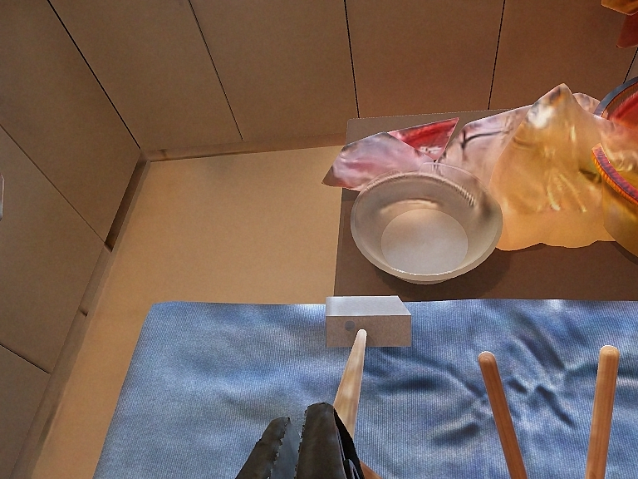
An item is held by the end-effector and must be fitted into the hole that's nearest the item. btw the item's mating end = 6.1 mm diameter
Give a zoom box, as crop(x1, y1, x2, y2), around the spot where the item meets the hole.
crop(310, 290, 410, 390)
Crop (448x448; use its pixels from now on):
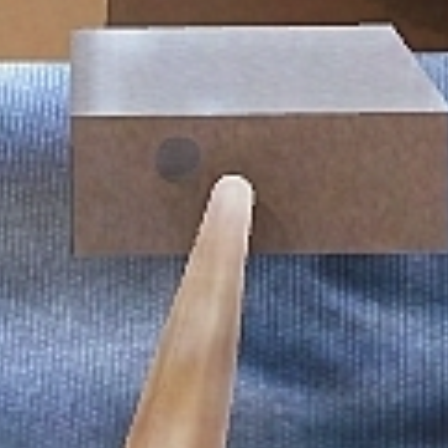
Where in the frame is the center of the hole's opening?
(178, 160)
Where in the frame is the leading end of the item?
(232, 194)
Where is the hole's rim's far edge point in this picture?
(184, 184)
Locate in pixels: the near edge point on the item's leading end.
(228, 174)
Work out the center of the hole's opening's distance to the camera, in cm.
31.7 cm
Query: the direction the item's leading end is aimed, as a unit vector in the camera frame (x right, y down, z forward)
[0.12, 0.03, 0.99]
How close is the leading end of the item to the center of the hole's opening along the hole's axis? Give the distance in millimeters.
Hard to tell from nearly end-on: probably 0 to 32 mm. A side view would settle it.
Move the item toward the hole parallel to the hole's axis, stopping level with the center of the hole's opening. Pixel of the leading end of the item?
(230, 186)
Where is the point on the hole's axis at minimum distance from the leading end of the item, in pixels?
(180, 168)
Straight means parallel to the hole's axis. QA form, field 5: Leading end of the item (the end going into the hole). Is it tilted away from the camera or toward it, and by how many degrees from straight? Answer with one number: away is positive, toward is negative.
8°
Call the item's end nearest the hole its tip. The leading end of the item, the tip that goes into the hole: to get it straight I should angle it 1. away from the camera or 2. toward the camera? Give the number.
2
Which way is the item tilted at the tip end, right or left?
Right
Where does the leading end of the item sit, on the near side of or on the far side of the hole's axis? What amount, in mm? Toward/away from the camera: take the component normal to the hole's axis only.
Far side, 5.2 mm
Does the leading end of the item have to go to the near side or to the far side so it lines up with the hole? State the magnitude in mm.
Near side, 5.2 mm
